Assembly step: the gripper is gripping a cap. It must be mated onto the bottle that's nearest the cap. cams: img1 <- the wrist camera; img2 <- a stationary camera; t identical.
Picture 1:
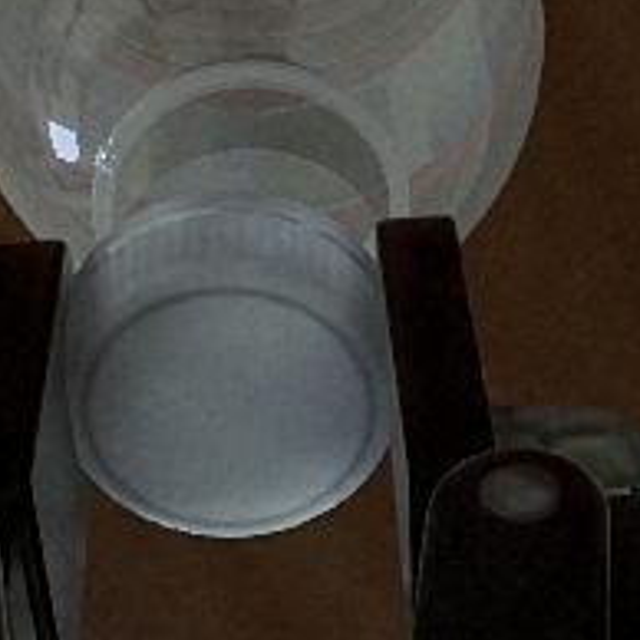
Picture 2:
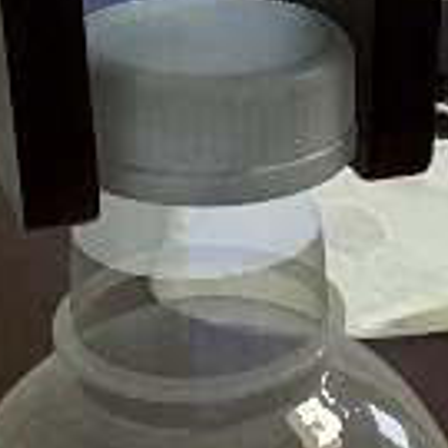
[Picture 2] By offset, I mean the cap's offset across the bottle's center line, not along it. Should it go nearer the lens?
Yes
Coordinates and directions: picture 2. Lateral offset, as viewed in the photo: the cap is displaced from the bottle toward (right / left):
Right
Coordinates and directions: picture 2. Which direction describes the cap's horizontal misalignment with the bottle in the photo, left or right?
Right
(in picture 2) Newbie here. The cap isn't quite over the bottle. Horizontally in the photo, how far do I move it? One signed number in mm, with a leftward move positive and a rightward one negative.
+1.4 mm
